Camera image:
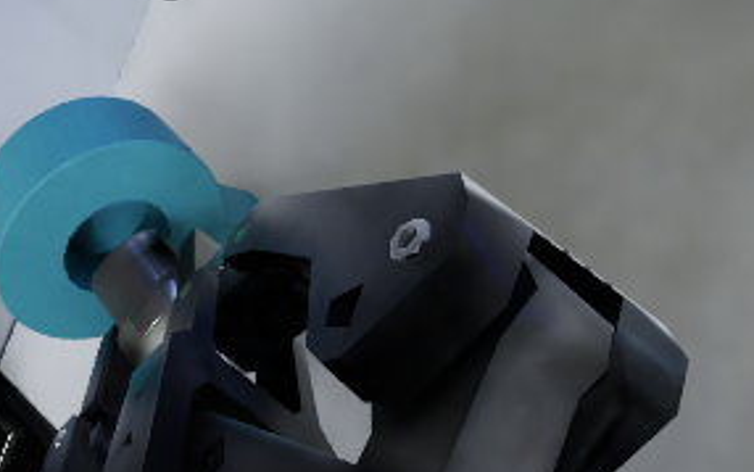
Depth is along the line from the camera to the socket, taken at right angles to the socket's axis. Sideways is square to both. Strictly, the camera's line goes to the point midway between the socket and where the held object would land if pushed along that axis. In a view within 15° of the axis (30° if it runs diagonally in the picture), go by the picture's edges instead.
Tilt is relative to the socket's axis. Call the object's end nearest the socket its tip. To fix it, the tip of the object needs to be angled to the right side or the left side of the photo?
It needs to be angled to the right side.
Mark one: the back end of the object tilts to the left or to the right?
right
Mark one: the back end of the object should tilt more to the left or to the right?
left
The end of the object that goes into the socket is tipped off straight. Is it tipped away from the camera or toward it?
toward
